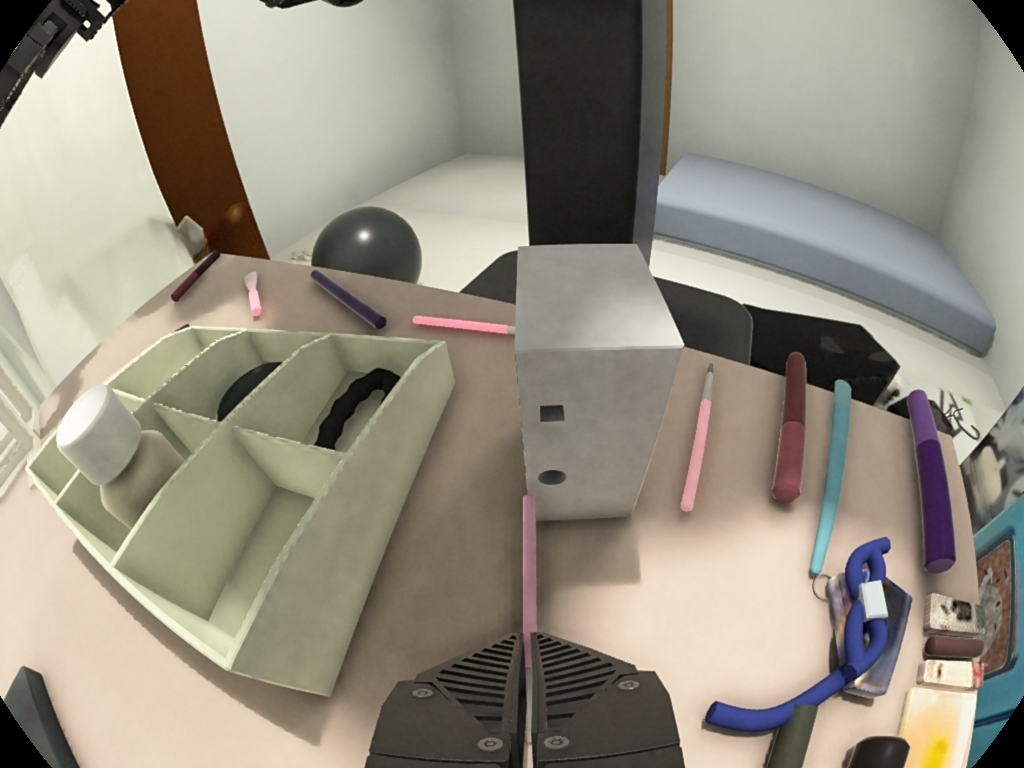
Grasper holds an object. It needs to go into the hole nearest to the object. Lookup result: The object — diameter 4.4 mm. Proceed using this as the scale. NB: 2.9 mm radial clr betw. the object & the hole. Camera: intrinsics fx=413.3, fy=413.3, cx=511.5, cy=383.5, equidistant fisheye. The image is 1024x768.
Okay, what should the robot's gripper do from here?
Swing the object's tail end 15° nearer to the camera, pivoting on its leading end. Shift the object 0.0084 m to the right and 0.0081 m nearer to the camera. Then guide it straight in.
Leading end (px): (528, 495)
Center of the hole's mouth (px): (552, 477)
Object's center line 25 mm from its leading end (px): (529, 562)
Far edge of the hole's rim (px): (552, 485)
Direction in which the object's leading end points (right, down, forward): [0.00, -0.86, 0.51]
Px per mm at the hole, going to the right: 2.8
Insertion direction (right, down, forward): [0.03, -0.71, 0.71]
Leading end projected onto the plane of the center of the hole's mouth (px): (529, 489)
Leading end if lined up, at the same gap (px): (552, 483)
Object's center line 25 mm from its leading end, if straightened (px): (528, 558)
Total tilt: 15°
